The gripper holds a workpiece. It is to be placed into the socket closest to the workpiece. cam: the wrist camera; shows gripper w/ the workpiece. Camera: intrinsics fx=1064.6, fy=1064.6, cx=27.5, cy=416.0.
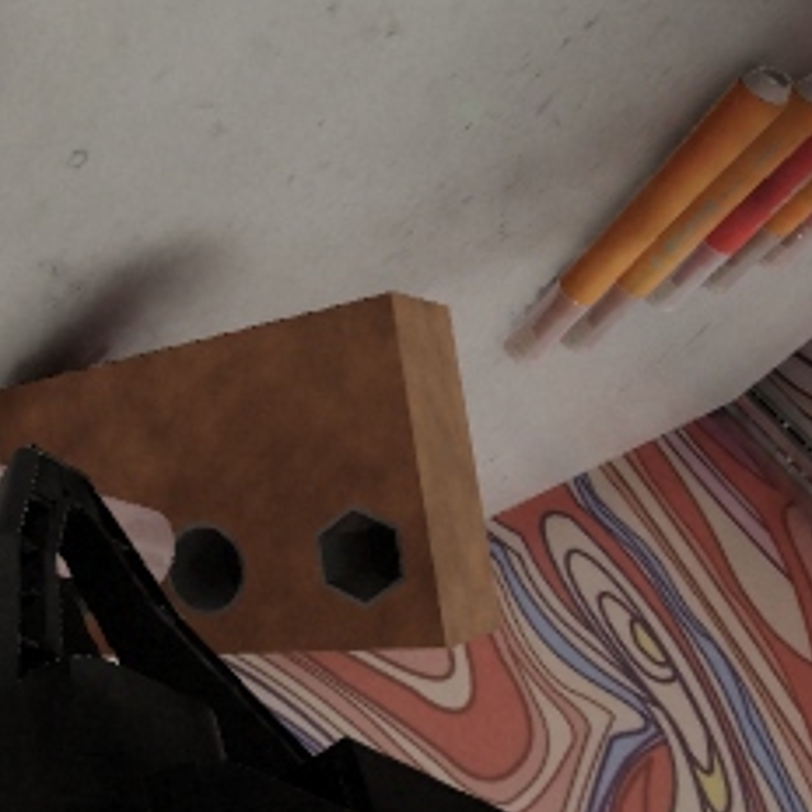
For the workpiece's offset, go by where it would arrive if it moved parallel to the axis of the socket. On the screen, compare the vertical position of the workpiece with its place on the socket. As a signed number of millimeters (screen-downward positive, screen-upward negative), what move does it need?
+5.1 mm
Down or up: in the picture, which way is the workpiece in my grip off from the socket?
up
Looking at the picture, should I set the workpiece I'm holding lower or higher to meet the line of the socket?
lower
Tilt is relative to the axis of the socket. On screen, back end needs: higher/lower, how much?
Lower, 15°
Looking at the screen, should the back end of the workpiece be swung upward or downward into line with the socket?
downward
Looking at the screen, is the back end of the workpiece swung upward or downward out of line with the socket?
upward
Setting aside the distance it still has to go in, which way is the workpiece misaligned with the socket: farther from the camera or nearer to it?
Nearer
